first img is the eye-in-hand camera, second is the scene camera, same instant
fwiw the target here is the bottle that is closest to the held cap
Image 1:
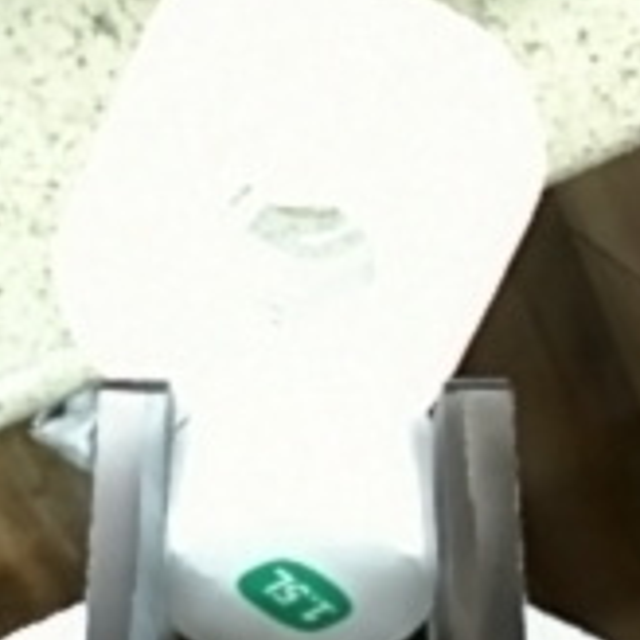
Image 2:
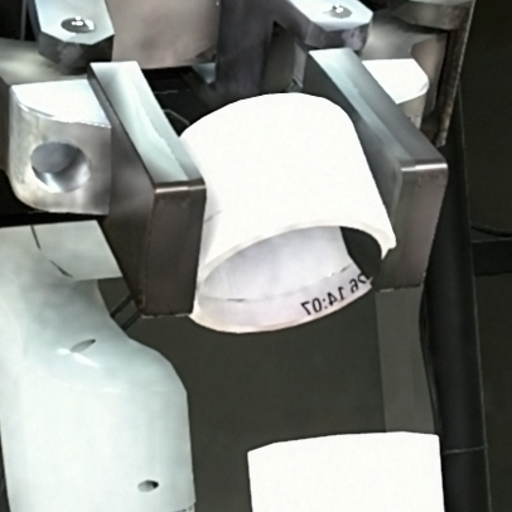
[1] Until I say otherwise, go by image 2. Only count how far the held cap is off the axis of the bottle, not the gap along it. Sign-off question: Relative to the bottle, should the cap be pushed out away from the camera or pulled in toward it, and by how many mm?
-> In toward the camera, 14.1 mm
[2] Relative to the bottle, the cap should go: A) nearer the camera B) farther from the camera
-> A
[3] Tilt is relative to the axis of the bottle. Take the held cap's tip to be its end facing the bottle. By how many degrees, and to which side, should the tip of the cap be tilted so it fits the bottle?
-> 10° to the left
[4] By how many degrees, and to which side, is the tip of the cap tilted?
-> 10° to the right
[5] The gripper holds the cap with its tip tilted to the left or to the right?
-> The tip is tilted to the right.
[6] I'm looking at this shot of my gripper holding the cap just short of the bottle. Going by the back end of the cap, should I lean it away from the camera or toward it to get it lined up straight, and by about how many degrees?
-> Toward the camera, 27°
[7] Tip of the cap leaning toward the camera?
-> Yes
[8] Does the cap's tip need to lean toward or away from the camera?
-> It needs to lean away from the camera.
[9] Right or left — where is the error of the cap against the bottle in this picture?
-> Left
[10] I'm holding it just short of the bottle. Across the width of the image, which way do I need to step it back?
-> To the right.
